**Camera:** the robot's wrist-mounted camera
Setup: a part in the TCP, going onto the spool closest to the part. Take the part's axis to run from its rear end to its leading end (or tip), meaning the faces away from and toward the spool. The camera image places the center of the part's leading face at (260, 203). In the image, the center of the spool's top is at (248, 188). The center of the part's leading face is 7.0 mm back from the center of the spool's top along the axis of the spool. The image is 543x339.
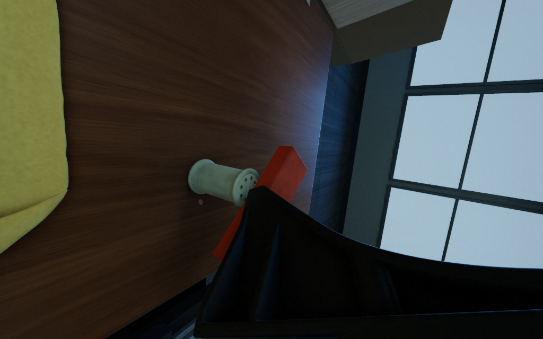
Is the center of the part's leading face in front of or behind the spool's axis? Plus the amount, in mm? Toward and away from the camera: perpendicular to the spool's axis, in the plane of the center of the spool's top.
Behind, 9.0 mm

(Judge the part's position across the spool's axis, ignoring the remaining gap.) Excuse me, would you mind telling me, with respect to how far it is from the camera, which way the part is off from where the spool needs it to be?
Too far from the camera

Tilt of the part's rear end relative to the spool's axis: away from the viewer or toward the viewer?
Toward

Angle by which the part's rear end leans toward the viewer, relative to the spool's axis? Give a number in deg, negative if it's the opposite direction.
+9
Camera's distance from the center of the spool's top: 14.6 cm
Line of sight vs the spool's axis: 52 degrees
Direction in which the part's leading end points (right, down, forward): [-0.74, -0.13, 0.67]
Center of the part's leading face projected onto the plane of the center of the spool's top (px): (252, 200)
